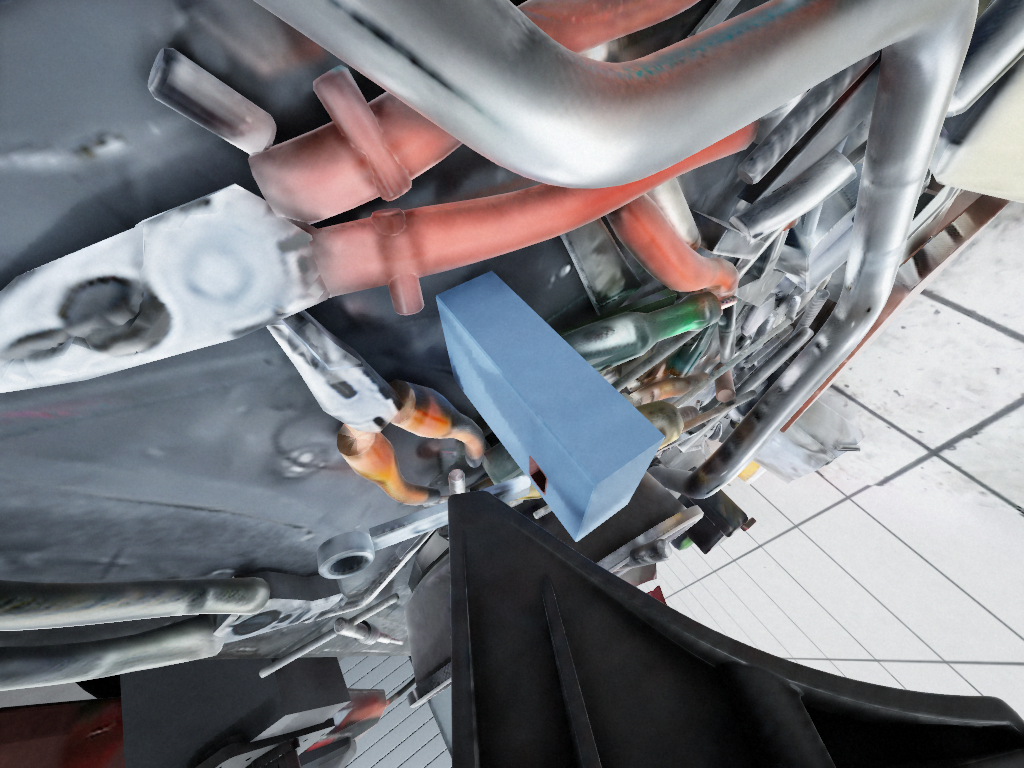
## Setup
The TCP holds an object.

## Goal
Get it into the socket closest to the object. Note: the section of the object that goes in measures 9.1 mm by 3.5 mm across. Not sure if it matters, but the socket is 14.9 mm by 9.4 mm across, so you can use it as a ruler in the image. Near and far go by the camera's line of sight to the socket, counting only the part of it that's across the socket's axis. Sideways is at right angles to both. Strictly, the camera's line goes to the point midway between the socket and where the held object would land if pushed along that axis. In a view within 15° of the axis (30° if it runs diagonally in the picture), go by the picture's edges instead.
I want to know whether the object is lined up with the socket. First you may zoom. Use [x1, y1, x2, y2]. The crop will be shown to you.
[480, 440, 600, 560]
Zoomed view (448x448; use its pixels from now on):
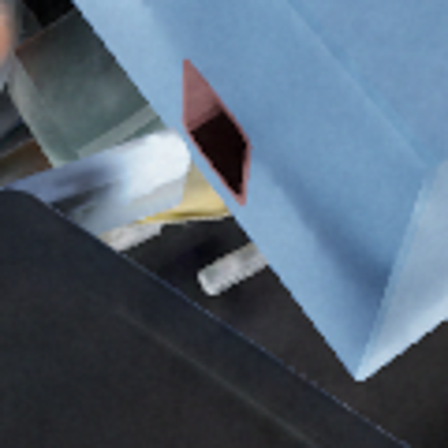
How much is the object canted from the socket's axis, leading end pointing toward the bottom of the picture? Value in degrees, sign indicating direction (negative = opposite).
13
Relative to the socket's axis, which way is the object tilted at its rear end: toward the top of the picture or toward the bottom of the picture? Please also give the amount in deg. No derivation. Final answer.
up, 13°
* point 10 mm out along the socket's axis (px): (128, 190)
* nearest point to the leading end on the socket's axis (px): (157, 171)
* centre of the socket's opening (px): (214, 134)
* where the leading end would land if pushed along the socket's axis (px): (236, 127)
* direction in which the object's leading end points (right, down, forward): [0.91, -0.24, 0.33]
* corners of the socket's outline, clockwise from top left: (187, 62), (247, 139), (240, 202), (185, 129)
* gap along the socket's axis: 6.7 mm
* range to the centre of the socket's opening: 14.9 cm
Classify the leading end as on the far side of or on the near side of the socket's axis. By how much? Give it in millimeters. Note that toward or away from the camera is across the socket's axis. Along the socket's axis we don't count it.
near side, 7.9 mm
